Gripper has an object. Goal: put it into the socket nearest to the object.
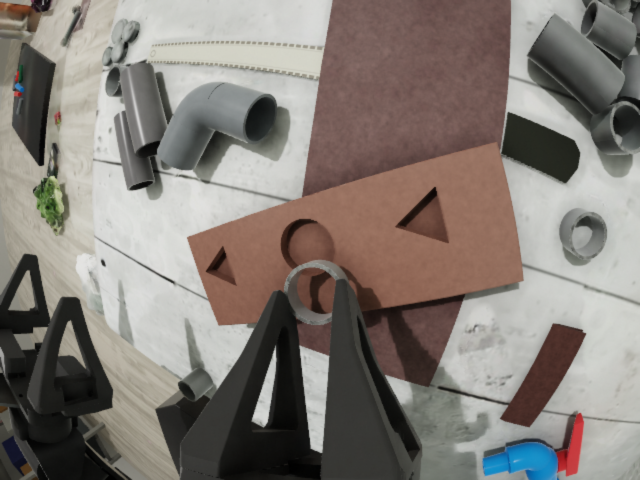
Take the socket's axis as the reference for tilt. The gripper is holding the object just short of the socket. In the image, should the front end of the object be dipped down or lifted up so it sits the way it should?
up

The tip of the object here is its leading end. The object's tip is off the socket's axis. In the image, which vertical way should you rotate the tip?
Up

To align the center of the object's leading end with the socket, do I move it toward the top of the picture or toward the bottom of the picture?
Up

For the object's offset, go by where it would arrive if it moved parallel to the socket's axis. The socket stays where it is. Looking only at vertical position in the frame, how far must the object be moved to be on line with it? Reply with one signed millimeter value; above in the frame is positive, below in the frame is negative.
+16 mm
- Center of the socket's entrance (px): [306, 247]
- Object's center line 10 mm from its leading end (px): [313, 294]
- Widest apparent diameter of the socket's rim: 59 px
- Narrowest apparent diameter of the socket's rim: 52 px
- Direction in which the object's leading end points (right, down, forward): [0.31, -0.06, 0.95]
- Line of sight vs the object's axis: 22 deg
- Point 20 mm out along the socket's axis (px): [287, 259]
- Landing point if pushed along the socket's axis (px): [329, 280]
